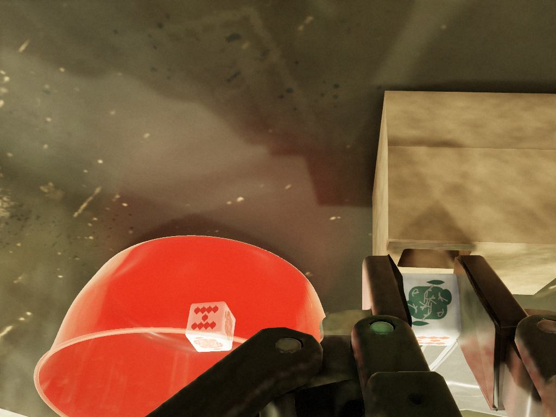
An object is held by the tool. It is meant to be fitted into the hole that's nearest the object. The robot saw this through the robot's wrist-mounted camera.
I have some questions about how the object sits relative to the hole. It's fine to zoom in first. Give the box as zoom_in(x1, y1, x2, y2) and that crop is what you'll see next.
zoom_in(330, 210, 510, 390)
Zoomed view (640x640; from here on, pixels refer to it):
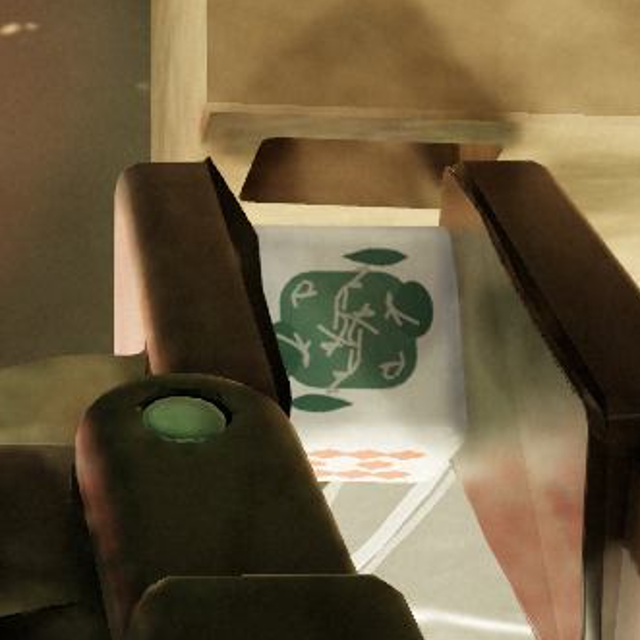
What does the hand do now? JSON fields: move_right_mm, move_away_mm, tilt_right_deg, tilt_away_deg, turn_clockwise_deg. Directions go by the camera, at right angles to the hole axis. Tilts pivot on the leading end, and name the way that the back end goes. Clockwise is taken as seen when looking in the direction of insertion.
{"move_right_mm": 2.8, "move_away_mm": 2.6, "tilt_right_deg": -1, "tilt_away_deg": 1, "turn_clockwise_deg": 2}
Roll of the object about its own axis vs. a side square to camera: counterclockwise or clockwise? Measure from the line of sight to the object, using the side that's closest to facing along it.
Clockwise
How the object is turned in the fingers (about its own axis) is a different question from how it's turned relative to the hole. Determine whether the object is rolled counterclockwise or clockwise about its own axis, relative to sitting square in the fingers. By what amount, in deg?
Counterclockwise, 4 deg
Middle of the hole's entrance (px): (365, 175)
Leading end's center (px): (329, 250)
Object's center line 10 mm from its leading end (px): (336, 383)
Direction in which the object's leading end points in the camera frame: [0.03, -0.93, 0.37]
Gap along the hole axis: 7 mm
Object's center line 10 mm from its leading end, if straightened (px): (332, 384)
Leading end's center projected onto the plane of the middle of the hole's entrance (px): (327, 165)
